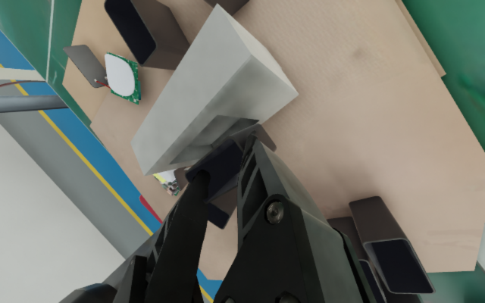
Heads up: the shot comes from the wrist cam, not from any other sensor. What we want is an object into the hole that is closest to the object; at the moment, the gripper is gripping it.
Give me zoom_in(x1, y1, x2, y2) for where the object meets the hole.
zoom_in(150, 60, 320, 230)
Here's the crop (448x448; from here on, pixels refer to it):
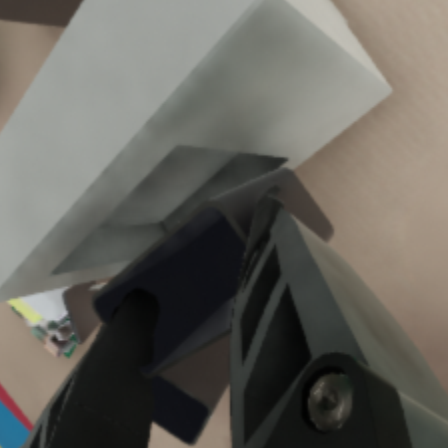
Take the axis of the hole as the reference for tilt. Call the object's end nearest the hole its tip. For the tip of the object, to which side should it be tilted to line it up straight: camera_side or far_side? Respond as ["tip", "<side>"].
["tip", "far_side"]
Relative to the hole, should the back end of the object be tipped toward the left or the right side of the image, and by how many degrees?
Toward the left side, 7.3 degrees
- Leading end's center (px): (192, 227)
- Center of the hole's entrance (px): (176, 213)
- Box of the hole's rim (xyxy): [46, 144, 290, 276]
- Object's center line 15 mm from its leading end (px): (221, 267)
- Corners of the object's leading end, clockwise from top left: (87, 299), (211, 195), (285, 163), (182, 245)
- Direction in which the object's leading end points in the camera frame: [-0.58, -0.81, -0.01]
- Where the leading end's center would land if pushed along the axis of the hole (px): (183, 210)
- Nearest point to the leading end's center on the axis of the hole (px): (185, 230)
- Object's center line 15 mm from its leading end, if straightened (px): (216, 270)
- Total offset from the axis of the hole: 2.3 mm
